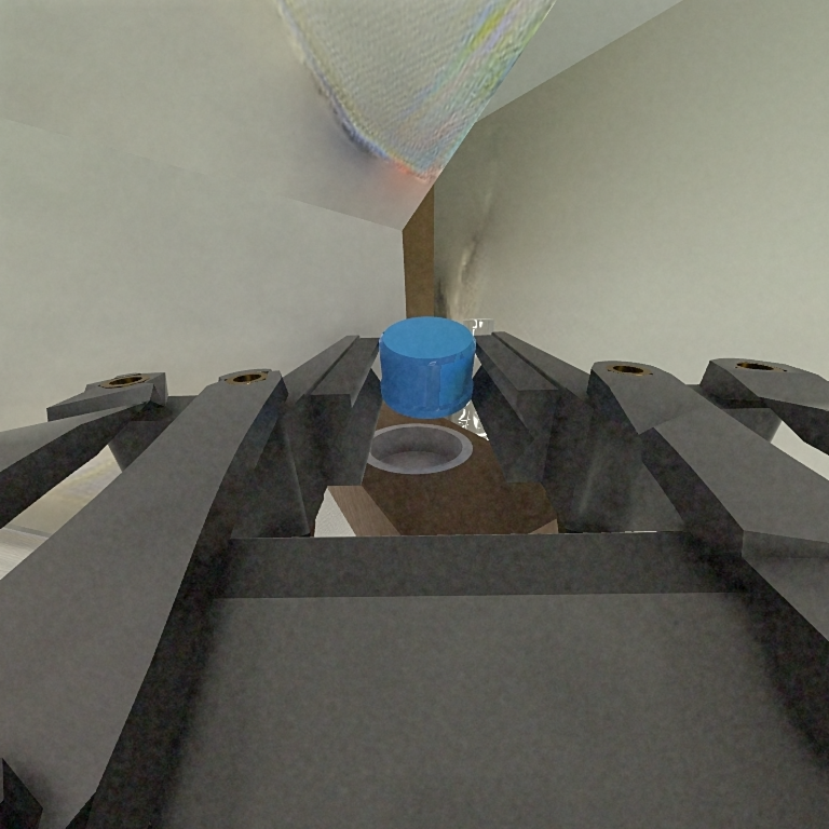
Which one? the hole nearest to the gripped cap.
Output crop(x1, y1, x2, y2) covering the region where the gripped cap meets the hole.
crop(340, 280, 570, 510)
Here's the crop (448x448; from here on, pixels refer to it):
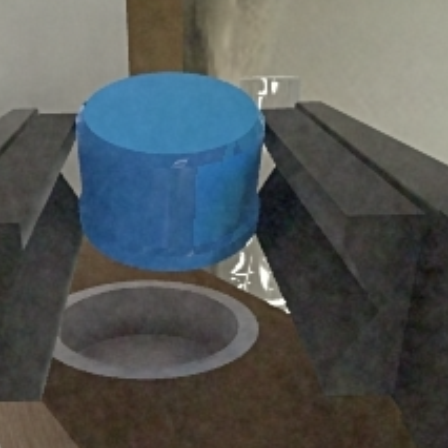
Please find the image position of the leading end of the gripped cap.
(168, 212)
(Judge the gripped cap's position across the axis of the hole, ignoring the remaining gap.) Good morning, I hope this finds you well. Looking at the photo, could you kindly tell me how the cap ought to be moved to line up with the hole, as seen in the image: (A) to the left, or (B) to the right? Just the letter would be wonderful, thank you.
A
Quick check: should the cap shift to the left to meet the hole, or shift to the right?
It should shift to the left.
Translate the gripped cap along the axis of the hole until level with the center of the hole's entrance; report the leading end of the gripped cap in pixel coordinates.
(168, 330)
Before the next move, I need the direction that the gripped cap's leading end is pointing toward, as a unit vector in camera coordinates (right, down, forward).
[0.02, 0.75, 0.66]
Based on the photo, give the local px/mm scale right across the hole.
4.9
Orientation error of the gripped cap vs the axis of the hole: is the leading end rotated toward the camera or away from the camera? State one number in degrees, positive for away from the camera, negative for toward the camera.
21
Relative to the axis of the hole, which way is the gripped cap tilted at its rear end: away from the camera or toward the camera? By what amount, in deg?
21° toward
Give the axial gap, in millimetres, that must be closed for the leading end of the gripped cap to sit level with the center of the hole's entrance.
24 mm
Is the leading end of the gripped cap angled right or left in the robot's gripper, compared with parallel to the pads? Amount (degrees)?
1° left
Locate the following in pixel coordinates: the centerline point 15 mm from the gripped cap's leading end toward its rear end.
(169, 140)
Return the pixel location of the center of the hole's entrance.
(147, 321)
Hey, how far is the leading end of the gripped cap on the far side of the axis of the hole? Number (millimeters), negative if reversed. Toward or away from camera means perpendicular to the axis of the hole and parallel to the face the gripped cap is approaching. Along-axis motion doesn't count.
-4
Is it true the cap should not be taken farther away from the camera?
No
